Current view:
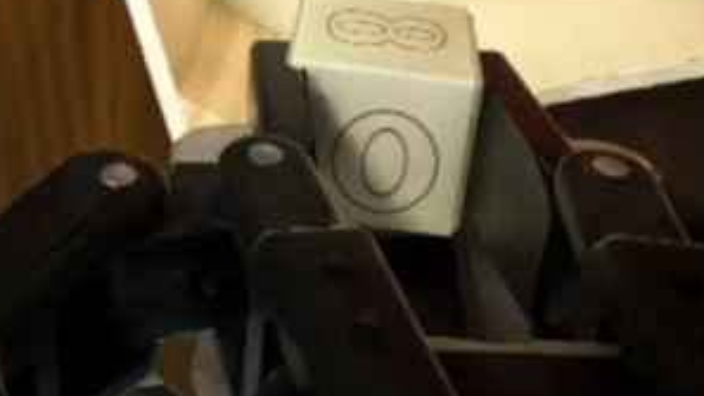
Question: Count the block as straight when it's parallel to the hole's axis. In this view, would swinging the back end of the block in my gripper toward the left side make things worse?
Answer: No
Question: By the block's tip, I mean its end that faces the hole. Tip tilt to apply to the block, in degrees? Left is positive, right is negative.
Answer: -15°
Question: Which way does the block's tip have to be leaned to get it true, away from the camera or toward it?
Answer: Toward
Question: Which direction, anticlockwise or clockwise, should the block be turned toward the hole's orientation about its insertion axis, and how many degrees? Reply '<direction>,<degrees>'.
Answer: anticlockwise,3
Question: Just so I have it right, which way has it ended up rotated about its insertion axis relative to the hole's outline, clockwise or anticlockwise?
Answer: Clockwise
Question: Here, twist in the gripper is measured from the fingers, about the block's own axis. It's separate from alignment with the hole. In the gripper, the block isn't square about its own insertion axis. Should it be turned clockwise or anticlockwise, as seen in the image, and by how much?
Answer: anticlockwise, 10°
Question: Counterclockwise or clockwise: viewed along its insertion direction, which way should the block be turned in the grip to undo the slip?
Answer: It should be turned counterclockwise in the grip.
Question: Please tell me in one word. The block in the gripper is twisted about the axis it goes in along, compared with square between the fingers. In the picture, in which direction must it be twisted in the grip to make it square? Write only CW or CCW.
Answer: CCW
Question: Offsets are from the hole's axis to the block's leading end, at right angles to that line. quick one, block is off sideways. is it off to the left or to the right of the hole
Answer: to the right
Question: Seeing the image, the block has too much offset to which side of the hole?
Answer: The right
